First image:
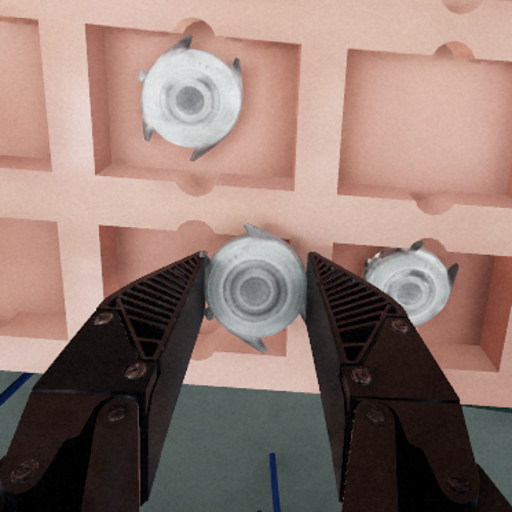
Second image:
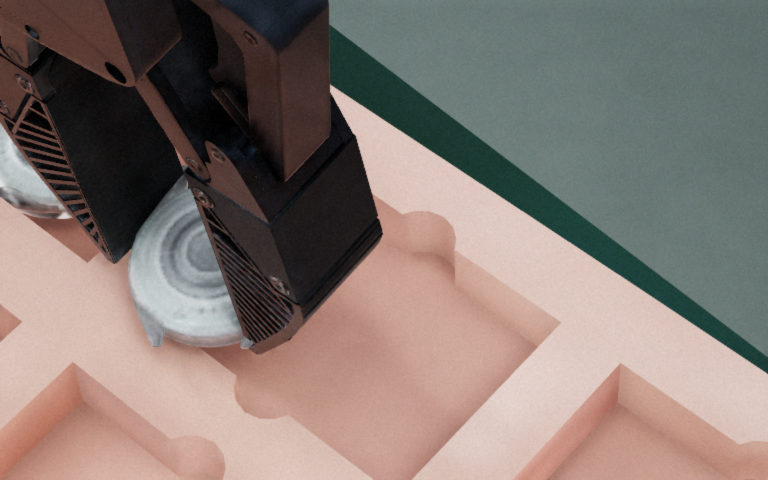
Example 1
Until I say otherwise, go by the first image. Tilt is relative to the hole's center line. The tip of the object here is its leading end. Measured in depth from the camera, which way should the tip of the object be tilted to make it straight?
Toward the camera
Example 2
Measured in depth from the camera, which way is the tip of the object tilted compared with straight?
Away from the camera
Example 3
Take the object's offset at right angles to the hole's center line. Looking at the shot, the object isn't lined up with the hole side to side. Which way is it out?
Right
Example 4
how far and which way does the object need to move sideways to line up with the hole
24 mm left
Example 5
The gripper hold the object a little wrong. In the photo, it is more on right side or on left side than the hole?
Right side
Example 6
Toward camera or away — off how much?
18 mm toward the camera.
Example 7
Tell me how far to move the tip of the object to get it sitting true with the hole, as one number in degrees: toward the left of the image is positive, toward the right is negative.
2°
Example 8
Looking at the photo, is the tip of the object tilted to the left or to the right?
To the right.
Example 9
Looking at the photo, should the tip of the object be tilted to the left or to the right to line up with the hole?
To the left.
